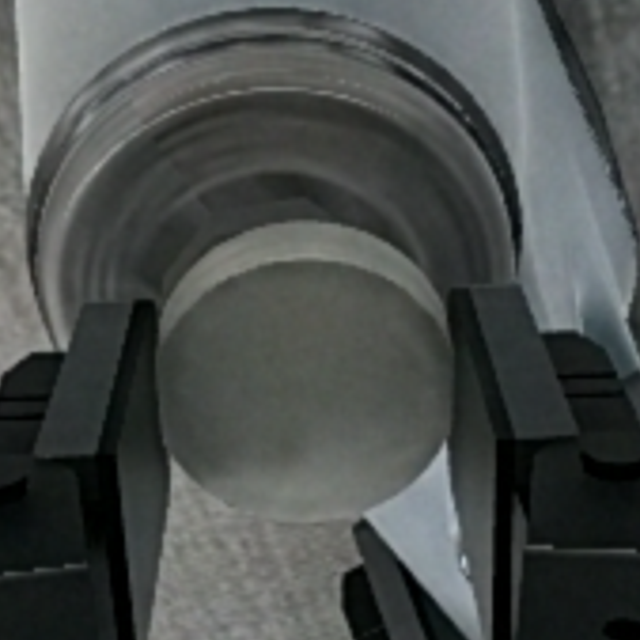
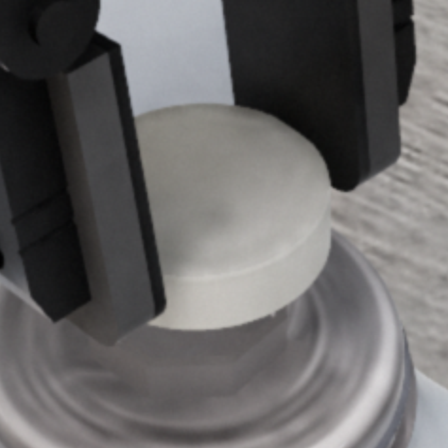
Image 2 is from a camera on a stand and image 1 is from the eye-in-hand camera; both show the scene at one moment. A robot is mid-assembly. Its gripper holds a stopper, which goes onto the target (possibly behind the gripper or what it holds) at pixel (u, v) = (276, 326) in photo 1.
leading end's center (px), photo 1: x=303, y=358
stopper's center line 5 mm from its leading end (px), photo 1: x=304, y=382
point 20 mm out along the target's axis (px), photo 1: x=279, y=434
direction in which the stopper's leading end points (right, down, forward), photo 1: [-0.02, -0.56, 0.83]
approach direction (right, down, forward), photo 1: [-0.03, -0.61, 0.79]
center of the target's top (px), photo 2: x=186, y=291
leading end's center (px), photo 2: x=201, y=236
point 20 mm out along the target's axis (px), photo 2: x=184, y=168
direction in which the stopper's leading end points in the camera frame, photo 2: [0.04, 0.78, 0.63]
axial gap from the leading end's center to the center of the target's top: 7.2 mm
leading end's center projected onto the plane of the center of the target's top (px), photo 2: x=201, y=279
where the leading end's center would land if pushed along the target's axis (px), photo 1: x=302, y=322

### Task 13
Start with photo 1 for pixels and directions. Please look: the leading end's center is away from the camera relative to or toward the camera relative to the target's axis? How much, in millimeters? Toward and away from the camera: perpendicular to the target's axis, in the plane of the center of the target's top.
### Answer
0.4 mm toward

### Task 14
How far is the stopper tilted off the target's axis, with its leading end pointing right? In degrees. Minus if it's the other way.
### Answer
0

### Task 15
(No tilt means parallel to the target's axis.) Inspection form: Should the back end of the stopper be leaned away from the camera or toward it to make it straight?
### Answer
The back end should be leaned 3° away from the camera.

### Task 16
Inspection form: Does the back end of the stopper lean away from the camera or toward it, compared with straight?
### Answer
The back end leans 3° toward the camera.

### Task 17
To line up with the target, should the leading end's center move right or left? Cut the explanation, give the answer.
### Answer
left
